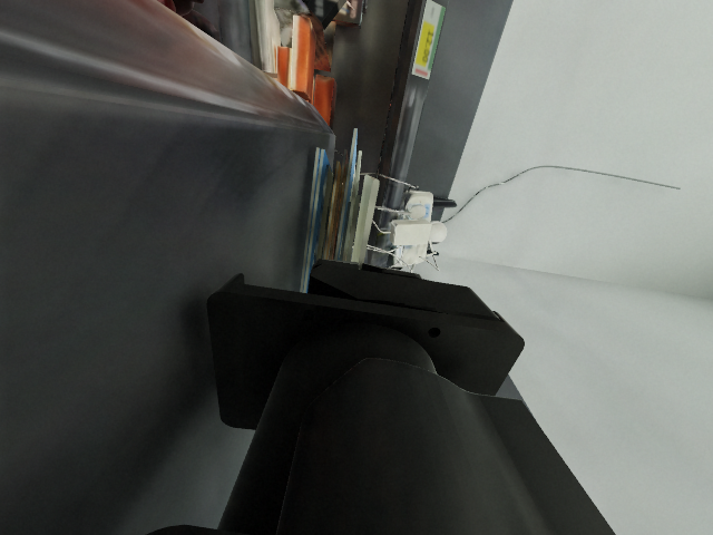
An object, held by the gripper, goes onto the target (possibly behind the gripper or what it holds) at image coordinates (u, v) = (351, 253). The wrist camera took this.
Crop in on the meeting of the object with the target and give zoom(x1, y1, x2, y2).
zoom(250, 70, 600, 420)
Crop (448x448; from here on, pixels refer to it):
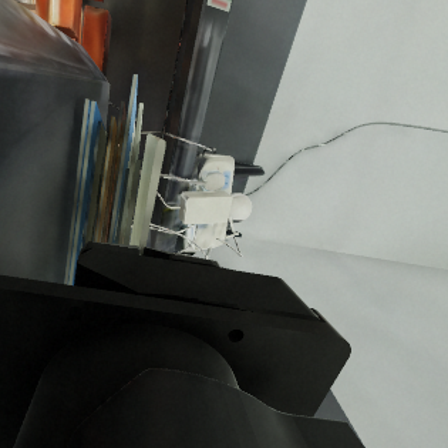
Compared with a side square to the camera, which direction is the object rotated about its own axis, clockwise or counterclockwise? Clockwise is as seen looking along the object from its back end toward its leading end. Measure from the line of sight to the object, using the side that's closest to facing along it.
Counterclockwise
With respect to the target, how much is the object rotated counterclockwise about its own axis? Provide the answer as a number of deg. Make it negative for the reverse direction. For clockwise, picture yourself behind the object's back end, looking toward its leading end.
17
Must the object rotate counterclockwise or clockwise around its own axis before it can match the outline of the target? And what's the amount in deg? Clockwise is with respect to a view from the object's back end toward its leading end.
17 degrees clockwise
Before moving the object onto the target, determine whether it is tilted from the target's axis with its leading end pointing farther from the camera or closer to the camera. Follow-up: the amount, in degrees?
1 degree closer
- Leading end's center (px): (137, 217)
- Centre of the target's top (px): (130, 235)
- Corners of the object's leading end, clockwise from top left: (147, 133), (157, 139), (120, 356), (129, 246)
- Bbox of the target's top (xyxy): [118, 159, 143, 316]
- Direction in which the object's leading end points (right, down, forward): [-0.99, -0.15, -0.05]
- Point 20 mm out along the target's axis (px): (151, 238)
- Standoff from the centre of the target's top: 0.0038 m
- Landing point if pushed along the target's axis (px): (132, 216)
